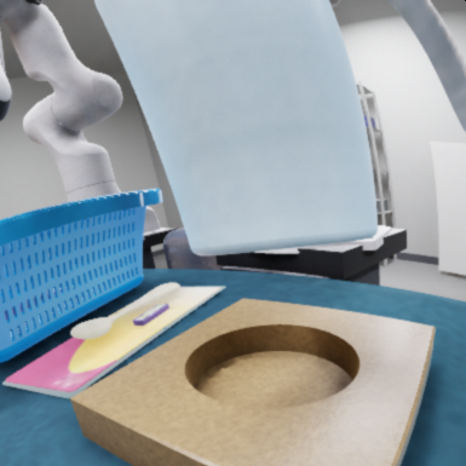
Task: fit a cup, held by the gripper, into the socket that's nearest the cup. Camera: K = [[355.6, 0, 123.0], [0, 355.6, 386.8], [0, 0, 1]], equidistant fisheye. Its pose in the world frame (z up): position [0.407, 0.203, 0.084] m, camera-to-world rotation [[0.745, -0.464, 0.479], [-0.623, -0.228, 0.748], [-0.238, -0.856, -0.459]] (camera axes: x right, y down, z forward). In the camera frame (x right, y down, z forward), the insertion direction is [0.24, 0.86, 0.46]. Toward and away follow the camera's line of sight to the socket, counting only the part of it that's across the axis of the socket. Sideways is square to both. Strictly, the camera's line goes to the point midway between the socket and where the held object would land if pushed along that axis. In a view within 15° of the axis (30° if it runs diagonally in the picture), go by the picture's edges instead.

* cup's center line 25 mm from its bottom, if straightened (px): (272, 167)
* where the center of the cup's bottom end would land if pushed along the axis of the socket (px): (293, 364)
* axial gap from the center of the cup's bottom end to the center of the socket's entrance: 45.4 mm
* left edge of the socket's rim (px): (186, 360)
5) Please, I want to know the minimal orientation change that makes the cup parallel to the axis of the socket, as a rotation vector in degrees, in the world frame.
[4, -4, 0]
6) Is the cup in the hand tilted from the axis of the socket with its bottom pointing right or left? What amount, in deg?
2° right
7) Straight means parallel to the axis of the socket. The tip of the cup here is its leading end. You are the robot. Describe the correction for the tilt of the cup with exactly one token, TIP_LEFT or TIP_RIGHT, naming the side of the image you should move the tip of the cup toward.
TIP_LEFT
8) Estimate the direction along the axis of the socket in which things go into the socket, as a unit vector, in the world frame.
[0.00, 0.00, -1.00]
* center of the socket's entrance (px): (271, 357)
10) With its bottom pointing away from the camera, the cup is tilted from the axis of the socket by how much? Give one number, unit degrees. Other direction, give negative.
-6
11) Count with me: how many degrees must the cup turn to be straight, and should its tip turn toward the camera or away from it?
6 degrees, away from the camera.
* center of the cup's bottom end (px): (285, 242)
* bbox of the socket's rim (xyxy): [184, 324, 359, 408]
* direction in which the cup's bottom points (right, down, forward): [0.23, 0.90, 0.37]
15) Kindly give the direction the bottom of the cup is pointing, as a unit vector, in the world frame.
[-0.07, -0.08, -0.99]
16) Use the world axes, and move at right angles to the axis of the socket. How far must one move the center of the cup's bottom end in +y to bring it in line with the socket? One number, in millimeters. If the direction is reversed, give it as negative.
10.7
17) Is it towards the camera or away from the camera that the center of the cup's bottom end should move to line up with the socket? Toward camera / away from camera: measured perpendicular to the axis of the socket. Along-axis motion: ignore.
away
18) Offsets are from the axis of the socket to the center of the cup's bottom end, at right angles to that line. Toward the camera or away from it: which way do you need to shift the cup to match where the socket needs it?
Away
